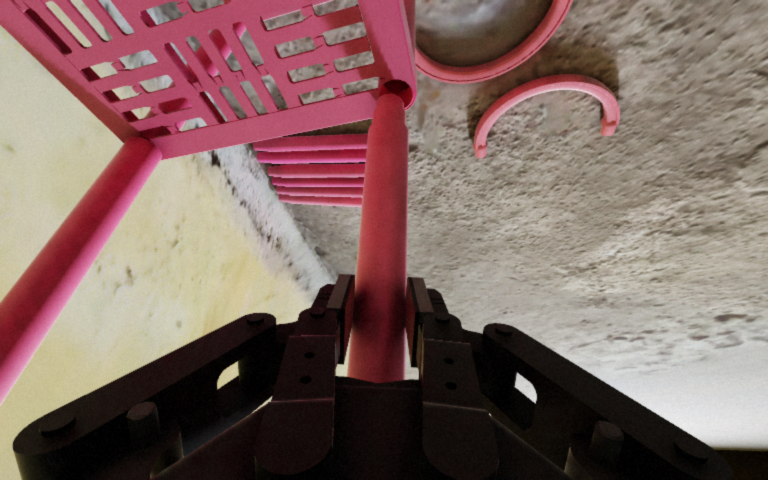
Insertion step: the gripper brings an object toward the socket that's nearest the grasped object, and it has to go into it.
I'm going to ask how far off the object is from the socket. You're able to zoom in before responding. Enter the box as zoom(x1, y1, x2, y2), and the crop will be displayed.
zoom(340, 50, 470, 180)
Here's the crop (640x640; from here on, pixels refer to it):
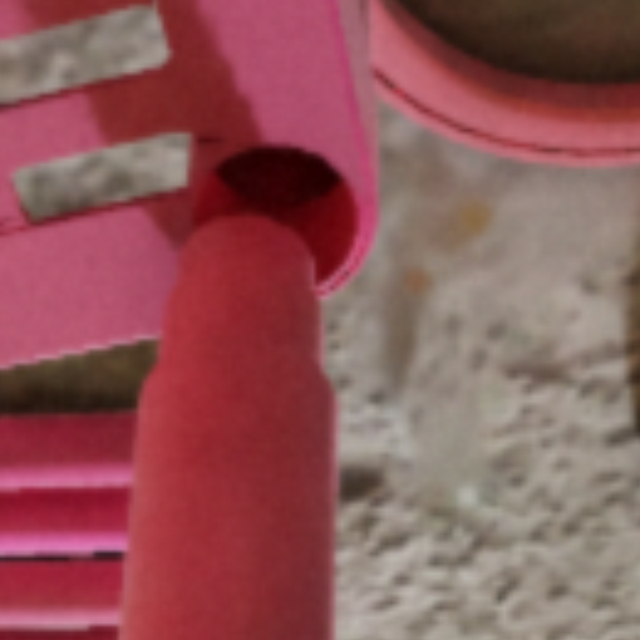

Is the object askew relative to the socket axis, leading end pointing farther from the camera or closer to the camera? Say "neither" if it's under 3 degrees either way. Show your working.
Leading end at (245, 272)
50 mm back along its center line: (230, 572)
If it were straight, that would be at (226, 525)
The difference has a component of 49.7 px farther from the camera
At about 6.72 px/mm, that's 49.7 / 6.72 = 7.4 mm
Its tail end leans asin(7.4 / 50) = 9° that way, so its leading end points closer to the camera
So: Closer

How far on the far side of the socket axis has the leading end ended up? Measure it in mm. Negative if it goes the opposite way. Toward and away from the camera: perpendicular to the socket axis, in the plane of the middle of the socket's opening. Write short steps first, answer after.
Leading end at (245, 272), socket at (275, 222)
Gap along the axis ≈ 3.8 mm
Pushed straight in, it lands at (246, 255)
Its miss has a component of 34.6 px farther from the camera
Scale that way ≈ 7.04 px/mm
Offset = 34.6 / 7.04 = 4.9 mm
So: 4.9

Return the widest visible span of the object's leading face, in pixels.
138 px

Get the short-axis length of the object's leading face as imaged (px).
111 px

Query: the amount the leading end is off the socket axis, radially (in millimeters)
6.0 mm
